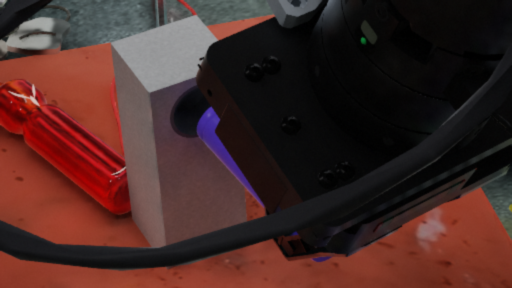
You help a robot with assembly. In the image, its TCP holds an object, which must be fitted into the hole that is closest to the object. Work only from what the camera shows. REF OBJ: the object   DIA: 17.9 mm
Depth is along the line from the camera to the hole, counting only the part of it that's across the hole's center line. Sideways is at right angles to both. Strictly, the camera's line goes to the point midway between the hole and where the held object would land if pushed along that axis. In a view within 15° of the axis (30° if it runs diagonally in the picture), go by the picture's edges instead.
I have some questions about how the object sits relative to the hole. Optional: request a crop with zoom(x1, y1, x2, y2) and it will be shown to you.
zoom(160, 60, 280, 180)
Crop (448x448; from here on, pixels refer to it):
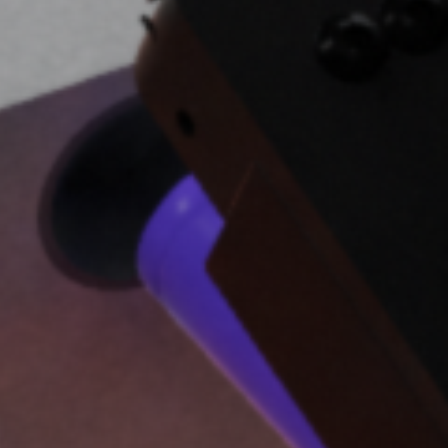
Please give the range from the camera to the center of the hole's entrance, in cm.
59.5 cm
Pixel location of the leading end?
(208, 215)
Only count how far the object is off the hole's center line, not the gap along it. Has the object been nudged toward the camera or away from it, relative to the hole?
Away from it
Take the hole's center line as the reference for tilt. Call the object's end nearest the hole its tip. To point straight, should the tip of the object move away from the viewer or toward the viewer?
away
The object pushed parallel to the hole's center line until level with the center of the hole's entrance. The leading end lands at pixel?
(196, 200)
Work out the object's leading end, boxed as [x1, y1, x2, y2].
[131, 141, 284, 288]
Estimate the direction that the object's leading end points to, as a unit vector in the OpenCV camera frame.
[-0.59, -0.63, 0.51]
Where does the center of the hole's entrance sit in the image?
(148, 189)
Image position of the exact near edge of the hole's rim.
(98, 127)
